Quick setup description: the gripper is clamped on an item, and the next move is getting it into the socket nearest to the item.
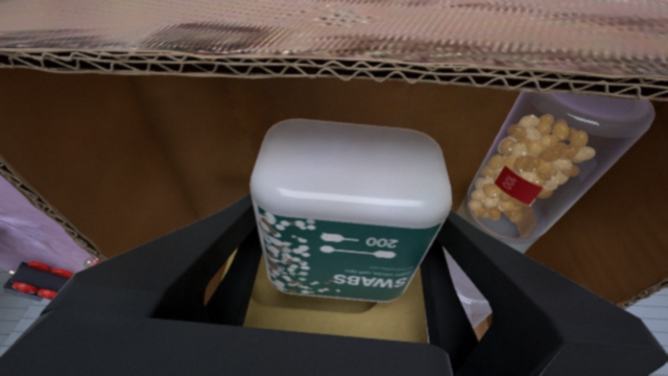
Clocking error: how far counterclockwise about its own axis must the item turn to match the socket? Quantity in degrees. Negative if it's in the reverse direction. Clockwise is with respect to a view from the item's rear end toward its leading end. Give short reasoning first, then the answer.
Across its leading end, its midline runs from x=271, y=249 to x=405, y=261
Matched to the socket, that would run from x=271, y=248 to x=405, y=262
So it's rolled about 1° counterclockwise
So: -1
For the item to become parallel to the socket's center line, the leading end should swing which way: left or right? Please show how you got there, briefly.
Leading end at x=338, y=255
50 mm back along its center line: x=349, y=182
If it were straight, that would be at x=341, y=184
The difference has a component of 8.6 px right
At about 2.9 px/mm, that's 8.6 / 2.9 = 3.0 mm
Its rear end leans asin(3.0 / 50) = 3° that way, so its leading end points left
So: Right
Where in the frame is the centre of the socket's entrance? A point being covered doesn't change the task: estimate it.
x=315, y=267
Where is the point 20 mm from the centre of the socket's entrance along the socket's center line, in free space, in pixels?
x=314, y=246
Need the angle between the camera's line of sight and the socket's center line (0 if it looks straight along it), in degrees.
27
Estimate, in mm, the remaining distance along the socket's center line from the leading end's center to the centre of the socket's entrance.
11.0 mm
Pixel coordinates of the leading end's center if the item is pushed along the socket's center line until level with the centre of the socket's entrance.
x=338, y=266
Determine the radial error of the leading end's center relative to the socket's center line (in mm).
11.0
